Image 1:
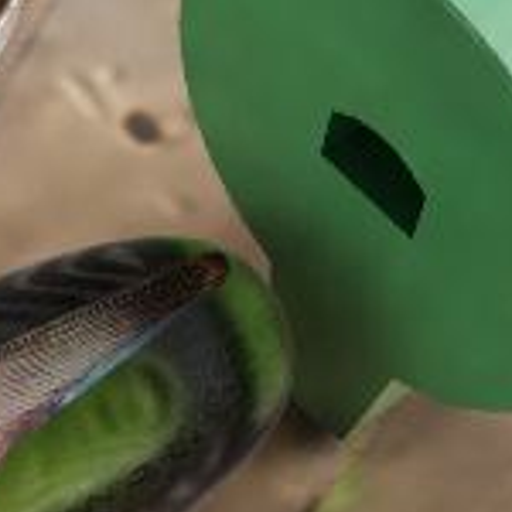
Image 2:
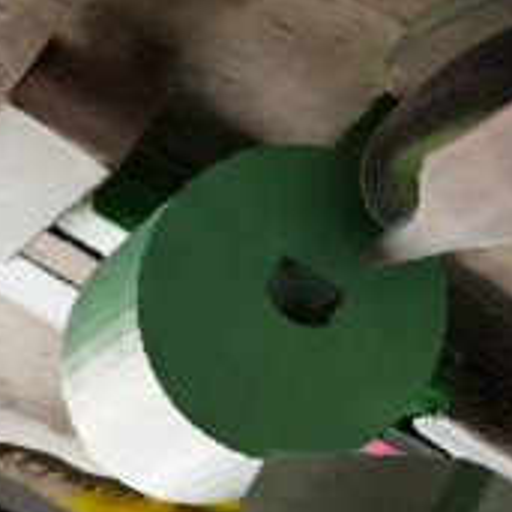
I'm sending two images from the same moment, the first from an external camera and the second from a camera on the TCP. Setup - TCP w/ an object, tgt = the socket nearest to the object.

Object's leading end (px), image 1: (221, 261)
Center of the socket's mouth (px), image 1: (374, 167)
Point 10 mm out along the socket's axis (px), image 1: (304, 216)
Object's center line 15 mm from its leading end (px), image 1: (112, 328)
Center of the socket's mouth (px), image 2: (302, 296)
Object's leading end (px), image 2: (363, 261)
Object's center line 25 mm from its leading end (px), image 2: (420, 235)
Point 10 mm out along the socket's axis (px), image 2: (323, 283)
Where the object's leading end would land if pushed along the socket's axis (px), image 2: (324, 285)
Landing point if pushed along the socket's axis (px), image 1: (350, 173)
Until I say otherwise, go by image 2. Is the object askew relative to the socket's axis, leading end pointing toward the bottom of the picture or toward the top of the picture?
Up
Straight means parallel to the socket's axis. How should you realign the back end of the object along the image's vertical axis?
Tilt it up
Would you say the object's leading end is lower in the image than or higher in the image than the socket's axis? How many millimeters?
2.6 mm higher
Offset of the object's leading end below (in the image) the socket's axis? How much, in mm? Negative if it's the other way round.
-2.6
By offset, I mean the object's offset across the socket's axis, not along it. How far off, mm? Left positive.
-3.9 mm
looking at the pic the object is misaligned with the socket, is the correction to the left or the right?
to the left
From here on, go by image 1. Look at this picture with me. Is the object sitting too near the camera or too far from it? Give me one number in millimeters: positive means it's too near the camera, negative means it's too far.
-4.6 mm
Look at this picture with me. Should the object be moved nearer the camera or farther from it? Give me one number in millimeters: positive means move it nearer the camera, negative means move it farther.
+4.6 mm
